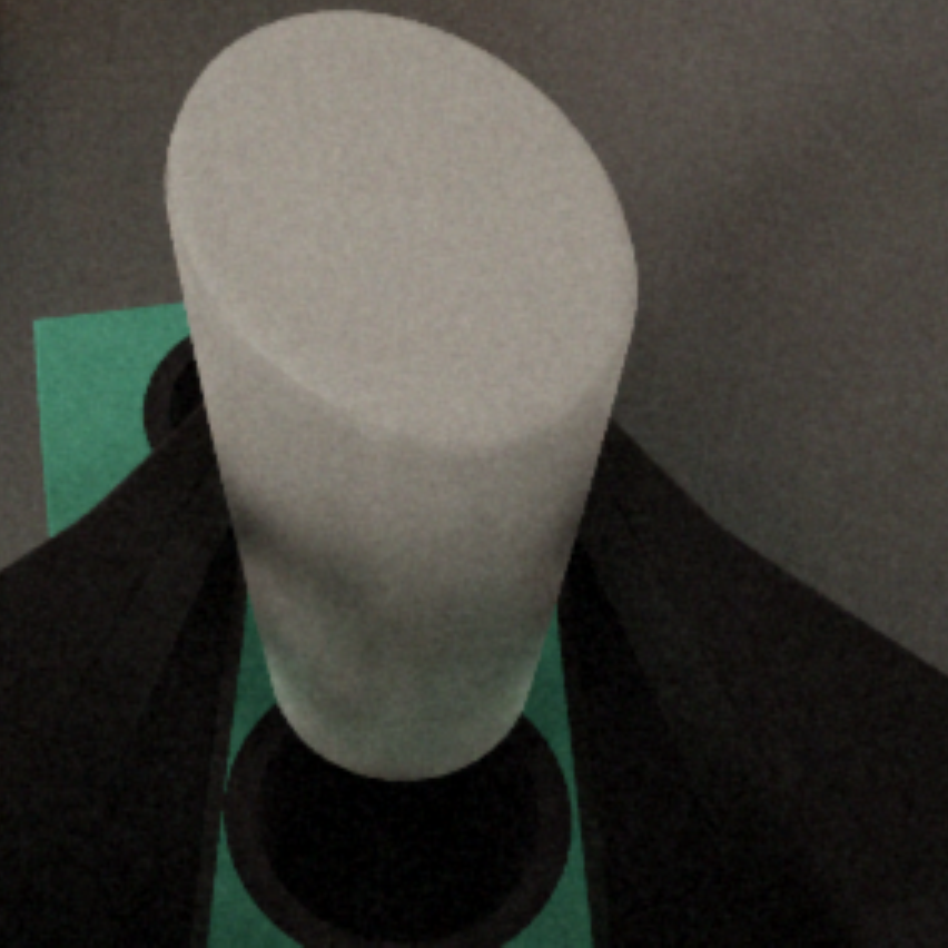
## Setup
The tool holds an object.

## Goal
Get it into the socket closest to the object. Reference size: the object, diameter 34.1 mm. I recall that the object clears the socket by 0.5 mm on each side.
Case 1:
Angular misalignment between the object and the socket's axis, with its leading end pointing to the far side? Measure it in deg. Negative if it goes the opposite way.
4.5
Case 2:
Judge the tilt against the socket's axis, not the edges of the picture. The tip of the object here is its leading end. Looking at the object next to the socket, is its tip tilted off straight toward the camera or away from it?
Its tip is tilted off away from the camera.
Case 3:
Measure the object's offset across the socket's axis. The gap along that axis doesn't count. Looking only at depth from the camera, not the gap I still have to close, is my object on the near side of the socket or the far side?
It's on the far side.
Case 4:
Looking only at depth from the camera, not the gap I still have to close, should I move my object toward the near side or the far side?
Toward the near side.
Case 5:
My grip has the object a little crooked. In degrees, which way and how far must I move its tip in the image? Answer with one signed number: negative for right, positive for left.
2.8°
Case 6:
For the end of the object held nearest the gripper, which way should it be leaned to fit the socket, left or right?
right
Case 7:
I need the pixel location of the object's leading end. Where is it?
(401, 662)
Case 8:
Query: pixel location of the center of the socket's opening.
(399, 811)
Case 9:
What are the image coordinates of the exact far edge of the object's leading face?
(421, 553)
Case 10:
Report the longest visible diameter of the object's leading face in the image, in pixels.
259 px
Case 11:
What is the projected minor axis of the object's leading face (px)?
231 px
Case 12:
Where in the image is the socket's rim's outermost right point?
(539, 832)
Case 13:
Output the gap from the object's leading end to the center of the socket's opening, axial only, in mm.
3.3 mm
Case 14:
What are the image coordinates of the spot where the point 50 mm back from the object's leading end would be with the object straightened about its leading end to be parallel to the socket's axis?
(438, 433)
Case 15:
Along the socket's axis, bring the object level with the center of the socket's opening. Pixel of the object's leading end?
(399, 672)
